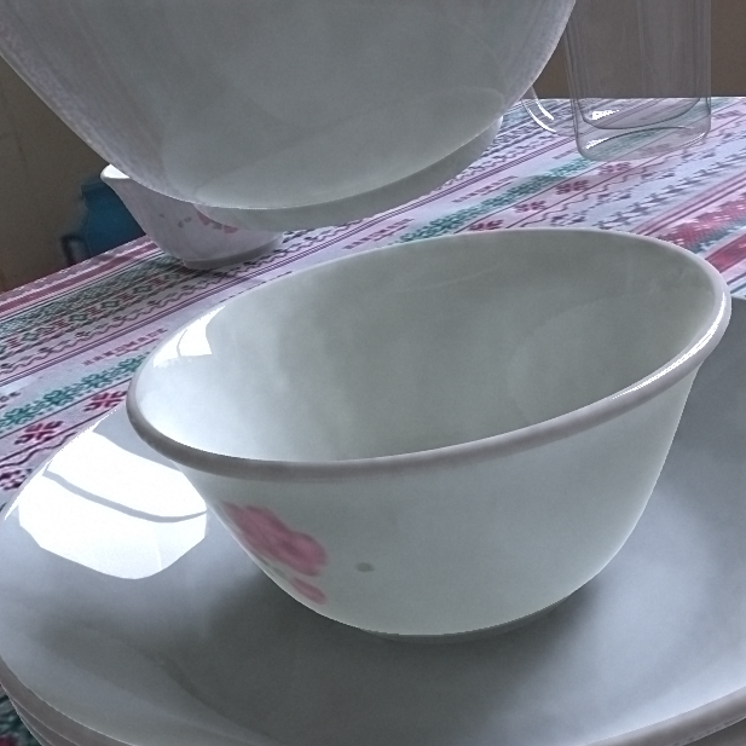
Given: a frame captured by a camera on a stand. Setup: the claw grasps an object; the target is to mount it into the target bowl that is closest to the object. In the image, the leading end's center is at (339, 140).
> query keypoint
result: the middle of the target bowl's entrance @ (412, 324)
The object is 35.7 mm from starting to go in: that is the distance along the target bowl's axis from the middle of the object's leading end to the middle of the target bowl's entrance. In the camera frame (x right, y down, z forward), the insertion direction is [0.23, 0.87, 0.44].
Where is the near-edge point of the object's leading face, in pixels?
(354, 221)

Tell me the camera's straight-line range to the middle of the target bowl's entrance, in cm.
19.3 cm

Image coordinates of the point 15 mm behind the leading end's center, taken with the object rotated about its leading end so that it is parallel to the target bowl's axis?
(320, 46)

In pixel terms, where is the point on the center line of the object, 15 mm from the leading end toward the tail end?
(318, 53)

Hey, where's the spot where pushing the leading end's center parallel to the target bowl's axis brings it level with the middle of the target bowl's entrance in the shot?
(380, 338)

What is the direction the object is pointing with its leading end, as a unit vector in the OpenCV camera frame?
[0.26, 0.71, 0.66]

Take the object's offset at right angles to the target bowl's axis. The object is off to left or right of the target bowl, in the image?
Left

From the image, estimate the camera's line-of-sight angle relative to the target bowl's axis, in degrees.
70

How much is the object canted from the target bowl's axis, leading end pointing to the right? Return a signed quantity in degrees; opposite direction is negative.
2

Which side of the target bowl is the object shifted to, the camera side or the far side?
The camera side, 3.6 mm.

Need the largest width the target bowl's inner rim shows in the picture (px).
577

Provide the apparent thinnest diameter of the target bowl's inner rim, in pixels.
206

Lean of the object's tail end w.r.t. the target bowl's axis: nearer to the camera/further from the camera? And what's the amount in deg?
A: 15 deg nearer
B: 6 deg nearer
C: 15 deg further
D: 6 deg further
A

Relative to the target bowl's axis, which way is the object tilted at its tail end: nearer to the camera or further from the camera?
nearer
